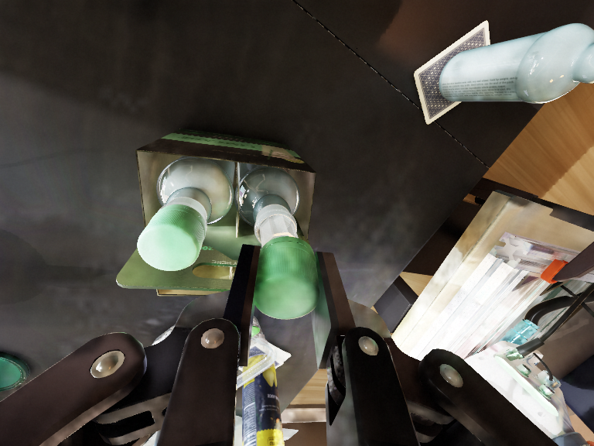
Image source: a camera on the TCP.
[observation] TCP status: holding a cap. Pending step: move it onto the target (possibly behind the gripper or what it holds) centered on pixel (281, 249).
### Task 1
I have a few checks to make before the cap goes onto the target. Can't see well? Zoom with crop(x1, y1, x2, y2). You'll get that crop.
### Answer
crop(210, 200, 360, 350)
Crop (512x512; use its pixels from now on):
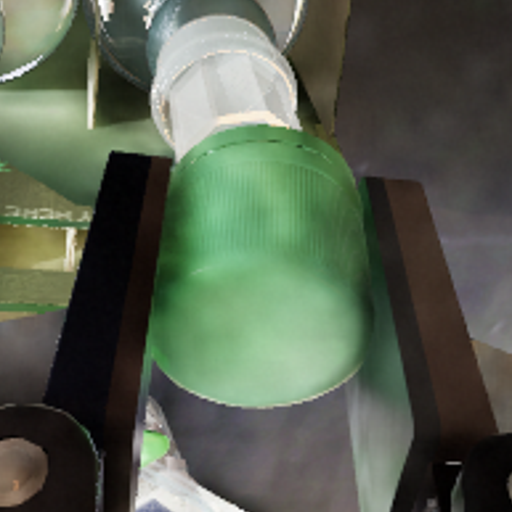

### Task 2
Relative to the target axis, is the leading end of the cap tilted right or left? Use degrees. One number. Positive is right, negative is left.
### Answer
11

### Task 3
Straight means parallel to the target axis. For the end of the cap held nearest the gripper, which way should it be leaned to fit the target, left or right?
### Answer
right

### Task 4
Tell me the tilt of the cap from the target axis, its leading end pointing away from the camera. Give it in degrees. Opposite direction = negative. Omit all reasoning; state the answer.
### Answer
-3

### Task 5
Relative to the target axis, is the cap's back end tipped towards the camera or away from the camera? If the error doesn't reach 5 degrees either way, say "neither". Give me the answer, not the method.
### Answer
neither

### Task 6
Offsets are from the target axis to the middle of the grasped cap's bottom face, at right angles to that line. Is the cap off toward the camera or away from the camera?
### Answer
toward the camera
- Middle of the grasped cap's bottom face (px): [262, 199]
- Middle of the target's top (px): [243, 168]
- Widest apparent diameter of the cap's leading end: 190 px
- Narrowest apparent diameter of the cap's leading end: 142 px
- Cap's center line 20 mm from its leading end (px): [261, 322]
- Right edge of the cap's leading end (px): [356, 184]
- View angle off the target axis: 36 degrees
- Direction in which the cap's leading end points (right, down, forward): [-0.03, -0.54, 0.84]
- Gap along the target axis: 14.4 mm
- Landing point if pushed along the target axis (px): [245, 140]
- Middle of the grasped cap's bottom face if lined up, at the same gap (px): [259, 228]
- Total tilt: 11 degrees
